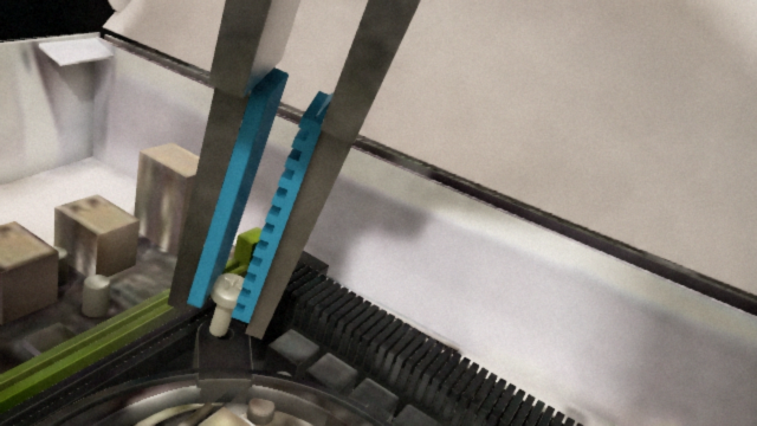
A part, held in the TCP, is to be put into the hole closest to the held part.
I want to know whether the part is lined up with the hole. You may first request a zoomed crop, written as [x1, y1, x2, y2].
[160, 260, 280, 380]
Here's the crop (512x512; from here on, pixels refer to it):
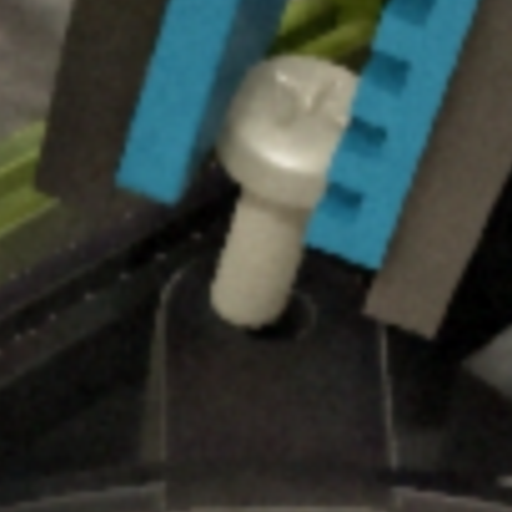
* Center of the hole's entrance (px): (272, 311)
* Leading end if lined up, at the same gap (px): (276, 290)
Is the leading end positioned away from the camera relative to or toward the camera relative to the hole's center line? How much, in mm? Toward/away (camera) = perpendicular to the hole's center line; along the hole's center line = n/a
Toward, 1 mm
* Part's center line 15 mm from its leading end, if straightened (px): (285, 74)
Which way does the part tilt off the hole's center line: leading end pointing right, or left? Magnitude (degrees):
Left, 5 degrees
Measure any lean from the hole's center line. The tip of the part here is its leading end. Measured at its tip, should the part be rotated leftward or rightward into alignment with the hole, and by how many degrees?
Rightward, 5°
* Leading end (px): (246, 302)
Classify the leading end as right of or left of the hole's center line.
Left
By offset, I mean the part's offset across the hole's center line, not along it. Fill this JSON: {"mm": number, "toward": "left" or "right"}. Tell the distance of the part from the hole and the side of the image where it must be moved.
{"mm": 1, "toward": "right"}
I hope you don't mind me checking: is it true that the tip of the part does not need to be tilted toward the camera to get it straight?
No
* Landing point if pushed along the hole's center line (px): (243, 324)
